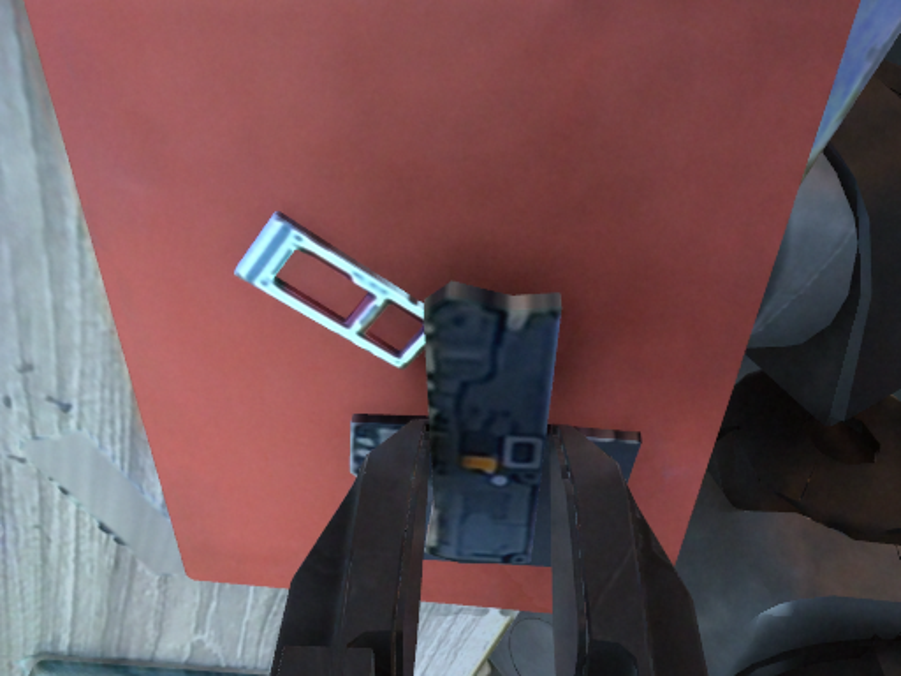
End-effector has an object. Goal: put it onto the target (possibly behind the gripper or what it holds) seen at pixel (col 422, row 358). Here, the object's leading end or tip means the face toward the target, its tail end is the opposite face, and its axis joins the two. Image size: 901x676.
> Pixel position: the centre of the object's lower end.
(484, 435)
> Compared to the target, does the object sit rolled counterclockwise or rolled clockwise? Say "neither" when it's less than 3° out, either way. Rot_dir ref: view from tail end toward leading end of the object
neither
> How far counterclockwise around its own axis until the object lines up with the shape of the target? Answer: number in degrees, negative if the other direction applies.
-1.1
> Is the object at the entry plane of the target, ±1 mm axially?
No
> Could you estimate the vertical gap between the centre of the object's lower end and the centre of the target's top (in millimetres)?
14
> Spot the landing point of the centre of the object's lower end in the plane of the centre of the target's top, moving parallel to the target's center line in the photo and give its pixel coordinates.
(487, 381)
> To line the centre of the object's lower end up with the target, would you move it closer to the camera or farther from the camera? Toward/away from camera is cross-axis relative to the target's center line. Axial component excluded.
Closer
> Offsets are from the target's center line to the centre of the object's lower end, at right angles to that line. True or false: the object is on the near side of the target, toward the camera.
False
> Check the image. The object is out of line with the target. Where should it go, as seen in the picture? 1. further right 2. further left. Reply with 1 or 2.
2
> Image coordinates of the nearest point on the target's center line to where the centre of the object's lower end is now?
(414, 412)
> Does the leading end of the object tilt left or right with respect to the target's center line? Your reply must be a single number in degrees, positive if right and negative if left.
-1.4
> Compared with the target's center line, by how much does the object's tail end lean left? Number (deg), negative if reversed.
-1.4
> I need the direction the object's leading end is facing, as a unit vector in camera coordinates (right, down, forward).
[0.05, -0.64, 0.76]
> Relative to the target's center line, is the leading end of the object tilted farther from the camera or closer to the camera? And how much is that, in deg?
0.0°
